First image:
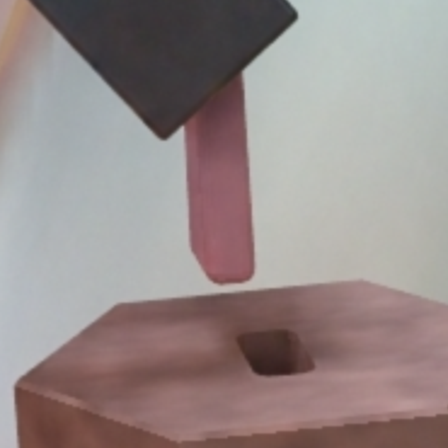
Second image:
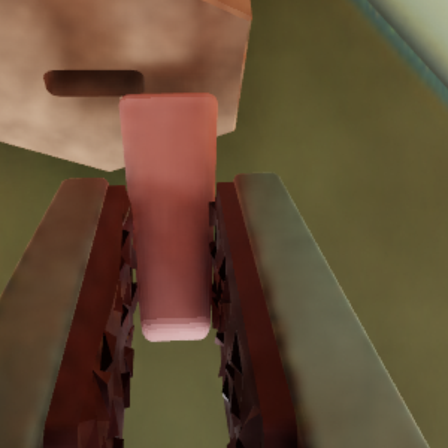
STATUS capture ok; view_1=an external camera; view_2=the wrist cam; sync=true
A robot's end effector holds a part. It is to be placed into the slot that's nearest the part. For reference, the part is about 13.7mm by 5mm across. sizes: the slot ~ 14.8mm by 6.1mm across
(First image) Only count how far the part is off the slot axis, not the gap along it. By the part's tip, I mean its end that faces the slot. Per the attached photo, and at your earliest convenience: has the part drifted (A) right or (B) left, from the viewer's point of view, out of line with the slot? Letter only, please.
B
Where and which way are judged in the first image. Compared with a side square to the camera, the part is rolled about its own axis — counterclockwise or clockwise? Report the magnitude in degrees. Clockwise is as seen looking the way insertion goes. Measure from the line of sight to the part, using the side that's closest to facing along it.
8.1 degrees counterclockwise
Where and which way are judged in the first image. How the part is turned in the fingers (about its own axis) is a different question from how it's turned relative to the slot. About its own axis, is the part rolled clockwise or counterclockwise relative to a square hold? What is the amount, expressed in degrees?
1.4 degrees clockwise
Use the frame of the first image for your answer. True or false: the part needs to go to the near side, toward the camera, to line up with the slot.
True
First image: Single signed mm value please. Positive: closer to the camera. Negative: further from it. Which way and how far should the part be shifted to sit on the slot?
10
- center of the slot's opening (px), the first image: (275, 352)
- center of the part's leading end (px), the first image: (223, 270)
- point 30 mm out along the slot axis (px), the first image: (258, 52)
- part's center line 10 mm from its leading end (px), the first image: (217, 171)
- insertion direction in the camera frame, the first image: [0.05, 0.95, 0.31]
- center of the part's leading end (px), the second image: (168, 100)
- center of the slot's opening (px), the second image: (95, 83)
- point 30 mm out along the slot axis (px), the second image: (83, 270)
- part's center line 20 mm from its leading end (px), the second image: (172, 227)
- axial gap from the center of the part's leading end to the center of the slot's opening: 6 mm
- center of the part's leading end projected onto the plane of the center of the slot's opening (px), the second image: (167, 69)
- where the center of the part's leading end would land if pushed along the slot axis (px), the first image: (226, 324)
